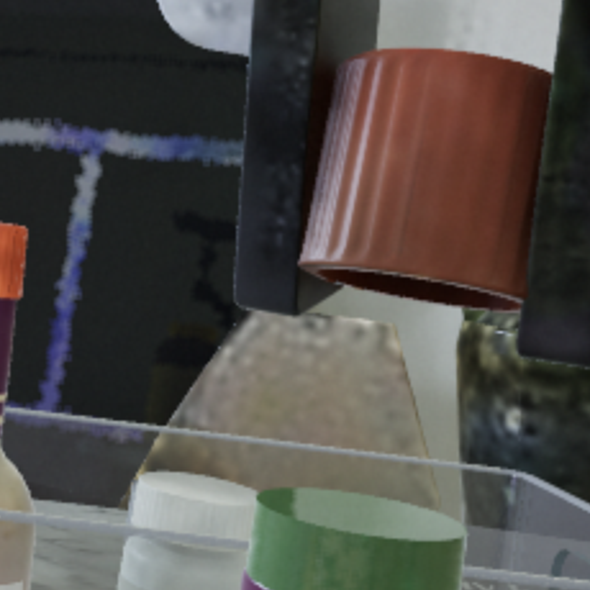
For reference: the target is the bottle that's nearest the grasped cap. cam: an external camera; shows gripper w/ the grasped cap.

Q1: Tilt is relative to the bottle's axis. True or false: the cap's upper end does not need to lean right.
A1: true
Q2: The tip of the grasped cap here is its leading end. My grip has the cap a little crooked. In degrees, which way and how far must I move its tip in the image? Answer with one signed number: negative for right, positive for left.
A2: -3°
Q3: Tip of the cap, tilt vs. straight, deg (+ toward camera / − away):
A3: 8°
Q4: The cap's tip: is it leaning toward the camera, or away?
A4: toward
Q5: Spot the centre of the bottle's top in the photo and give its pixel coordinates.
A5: [359, 511]
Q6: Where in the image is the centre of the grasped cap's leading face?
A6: [417, 290]
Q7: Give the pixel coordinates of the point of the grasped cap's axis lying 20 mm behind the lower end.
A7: [453, 96]
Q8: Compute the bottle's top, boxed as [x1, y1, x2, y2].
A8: [255, 486, 468, 540]
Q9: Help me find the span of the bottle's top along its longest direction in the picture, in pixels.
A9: 216 px
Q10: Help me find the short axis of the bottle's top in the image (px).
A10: 39 px
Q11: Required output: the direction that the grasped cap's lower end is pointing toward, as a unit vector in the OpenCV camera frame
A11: [-0.21, 0.98, -0.08]
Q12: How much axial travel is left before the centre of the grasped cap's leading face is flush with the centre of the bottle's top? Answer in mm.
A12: 22.6 mm
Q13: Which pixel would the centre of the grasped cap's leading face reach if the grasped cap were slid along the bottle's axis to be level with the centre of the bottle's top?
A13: [388, 514]
